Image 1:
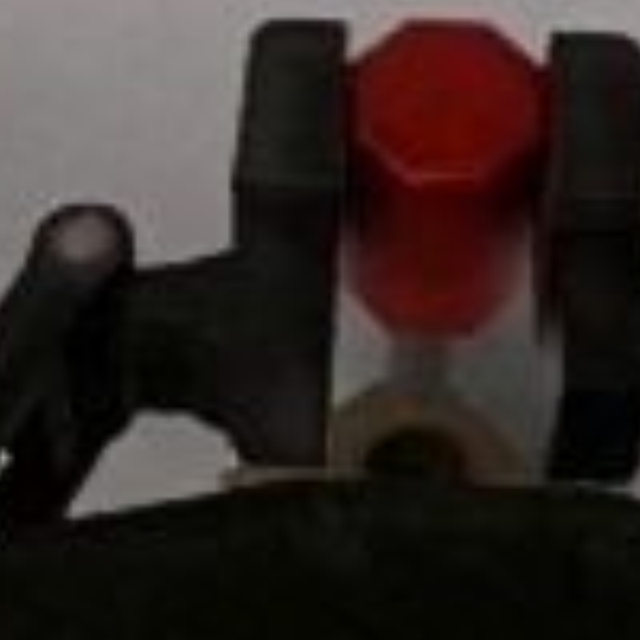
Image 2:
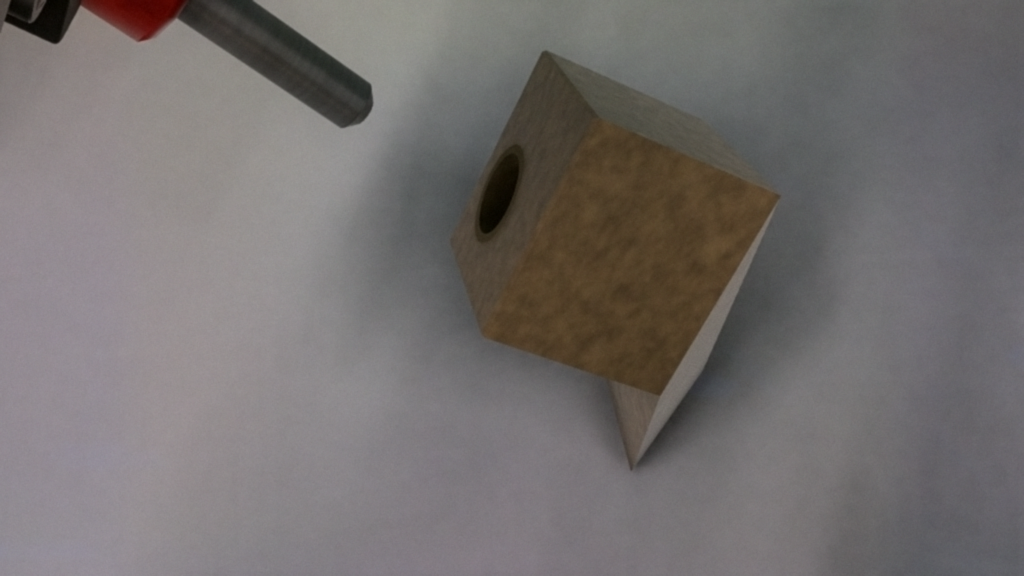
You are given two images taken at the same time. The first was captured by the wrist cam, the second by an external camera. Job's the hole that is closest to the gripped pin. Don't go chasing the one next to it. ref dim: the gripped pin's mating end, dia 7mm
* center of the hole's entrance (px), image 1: (415, 469)
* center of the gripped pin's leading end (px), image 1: (417, 381)
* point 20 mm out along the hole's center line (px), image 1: (409, 360)
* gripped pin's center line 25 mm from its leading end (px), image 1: (429, 272)
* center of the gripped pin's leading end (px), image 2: (364, 112)
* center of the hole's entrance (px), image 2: (498, 193)
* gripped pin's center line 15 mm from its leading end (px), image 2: (268, 46)
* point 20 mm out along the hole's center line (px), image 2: (367, 142)
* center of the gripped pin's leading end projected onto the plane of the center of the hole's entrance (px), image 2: (515, 171)
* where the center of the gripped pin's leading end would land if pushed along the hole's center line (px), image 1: (423, 505)
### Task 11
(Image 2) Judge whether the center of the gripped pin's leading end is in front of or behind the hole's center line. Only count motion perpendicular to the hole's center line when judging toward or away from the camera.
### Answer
in front
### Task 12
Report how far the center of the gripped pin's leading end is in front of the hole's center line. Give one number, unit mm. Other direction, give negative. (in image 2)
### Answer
3.3
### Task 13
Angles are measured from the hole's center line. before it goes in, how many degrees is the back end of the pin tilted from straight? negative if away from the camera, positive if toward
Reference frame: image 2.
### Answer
+9°
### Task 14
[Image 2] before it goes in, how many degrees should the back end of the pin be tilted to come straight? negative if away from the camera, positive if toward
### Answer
-9°
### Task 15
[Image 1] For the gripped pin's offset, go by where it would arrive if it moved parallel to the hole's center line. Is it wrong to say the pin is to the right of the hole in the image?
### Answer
No
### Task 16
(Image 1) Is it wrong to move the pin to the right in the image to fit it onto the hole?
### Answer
Yes
